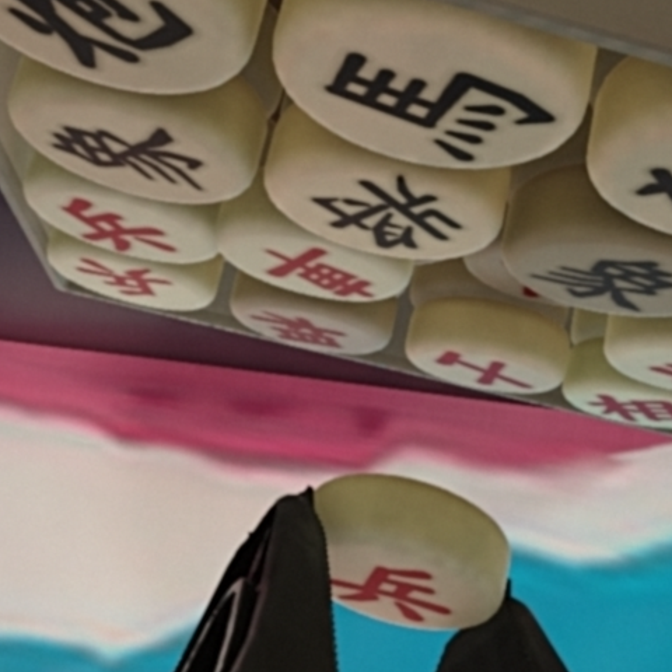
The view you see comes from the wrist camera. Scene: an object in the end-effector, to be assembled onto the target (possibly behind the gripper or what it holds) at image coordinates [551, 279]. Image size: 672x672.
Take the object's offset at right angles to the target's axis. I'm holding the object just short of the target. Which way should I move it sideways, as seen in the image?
Right.
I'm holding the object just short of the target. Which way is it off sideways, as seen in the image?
Left.
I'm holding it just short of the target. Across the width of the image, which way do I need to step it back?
To the right.
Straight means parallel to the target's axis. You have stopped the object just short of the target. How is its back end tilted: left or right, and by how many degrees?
Left, 3°
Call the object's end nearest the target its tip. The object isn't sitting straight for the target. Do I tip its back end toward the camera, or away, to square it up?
Away
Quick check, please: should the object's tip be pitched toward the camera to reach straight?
Yes
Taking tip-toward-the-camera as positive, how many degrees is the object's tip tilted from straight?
-20 degrees
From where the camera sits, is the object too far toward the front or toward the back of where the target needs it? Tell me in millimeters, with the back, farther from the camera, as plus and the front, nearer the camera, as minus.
-7.4 mm
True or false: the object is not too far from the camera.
True
